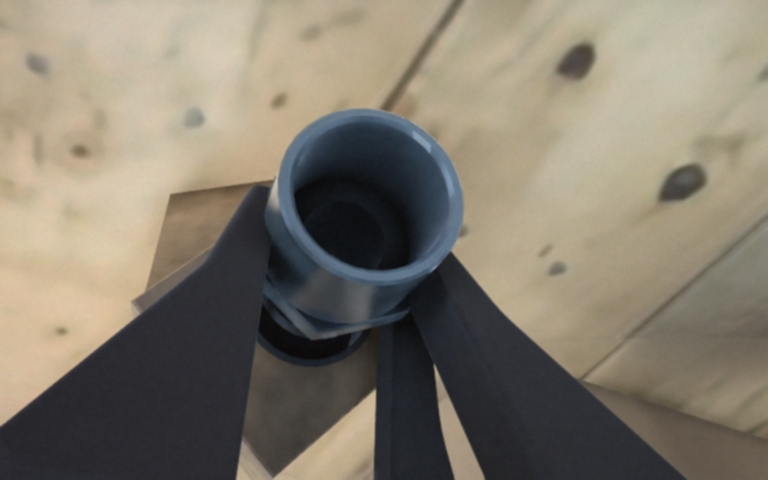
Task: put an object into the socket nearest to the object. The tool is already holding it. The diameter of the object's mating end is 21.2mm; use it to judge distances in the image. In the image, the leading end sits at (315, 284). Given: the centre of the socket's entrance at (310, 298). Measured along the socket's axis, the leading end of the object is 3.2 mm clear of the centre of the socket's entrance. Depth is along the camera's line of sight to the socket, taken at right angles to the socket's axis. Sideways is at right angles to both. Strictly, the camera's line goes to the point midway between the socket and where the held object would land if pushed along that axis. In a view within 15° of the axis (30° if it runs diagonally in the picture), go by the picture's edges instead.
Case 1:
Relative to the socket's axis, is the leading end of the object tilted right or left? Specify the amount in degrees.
Left, 1.3°
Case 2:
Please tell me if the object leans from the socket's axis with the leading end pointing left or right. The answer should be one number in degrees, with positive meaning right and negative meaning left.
-1.3
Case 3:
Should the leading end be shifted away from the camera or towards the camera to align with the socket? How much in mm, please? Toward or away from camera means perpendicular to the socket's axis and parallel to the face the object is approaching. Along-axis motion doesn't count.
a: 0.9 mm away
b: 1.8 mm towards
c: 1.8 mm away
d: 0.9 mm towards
b
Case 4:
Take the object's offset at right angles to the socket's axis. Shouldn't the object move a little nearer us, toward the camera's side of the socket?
Yes
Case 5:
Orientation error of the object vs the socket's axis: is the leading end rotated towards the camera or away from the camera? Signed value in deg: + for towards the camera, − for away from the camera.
-0.9
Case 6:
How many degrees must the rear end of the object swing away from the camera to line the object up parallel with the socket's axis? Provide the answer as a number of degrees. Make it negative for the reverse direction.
+0.9
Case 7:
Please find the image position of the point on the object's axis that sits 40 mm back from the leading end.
(370, 198)
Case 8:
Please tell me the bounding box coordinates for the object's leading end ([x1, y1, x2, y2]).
[258, 230, 371, 339]
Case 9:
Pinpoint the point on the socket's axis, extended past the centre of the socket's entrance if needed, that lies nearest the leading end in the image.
(313, 293)
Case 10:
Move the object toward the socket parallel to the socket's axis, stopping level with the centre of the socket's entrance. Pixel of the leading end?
(312, 289)
